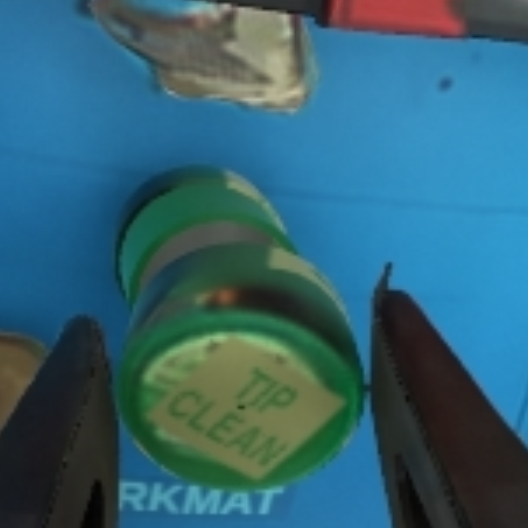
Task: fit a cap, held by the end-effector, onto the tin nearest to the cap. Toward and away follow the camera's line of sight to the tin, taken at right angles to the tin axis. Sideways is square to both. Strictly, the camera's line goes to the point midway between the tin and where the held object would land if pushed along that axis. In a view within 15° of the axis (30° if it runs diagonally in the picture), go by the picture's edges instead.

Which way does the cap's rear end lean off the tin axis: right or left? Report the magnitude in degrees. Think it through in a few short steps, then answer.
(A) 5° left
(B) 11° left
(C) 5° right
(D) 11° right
Leading end at [239, 341]
10 mm back along its center line: [240, 377]
If it were straight, that would be at [257, 376]
The difference has a component of 15.0 px left
At about 8.02 px/mm, that's 15.0 / 8.02 = 1.9 mm
Its rear end leans asin(1.9 / 10) = 11° that way, so its leading end points right
Final answer: B
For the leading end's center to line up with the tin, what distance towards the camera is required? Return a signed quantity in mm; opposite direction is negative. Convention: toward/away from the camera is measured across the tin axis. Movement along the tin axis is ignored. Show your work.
Leading end at [239, 341], tin at [219, 295]
Gap along the axis ≈ 10.2 mm
Pushed straight on, it lands at [224, 310]
Its miss has a component of 15.9 px away from the camera
Scale that way ≈ 5.99 px/mm
Offset = 15.9 / 5.99 = 2.7 mm
Final answer: 2.7
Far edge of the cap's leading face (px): [279, 423]
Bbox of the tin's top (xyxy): [128, 211, 306, 372]
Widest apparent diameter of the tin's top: 181 px
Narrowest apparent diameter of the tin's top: 157 px
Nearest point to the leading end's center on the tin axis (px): [233, 325]
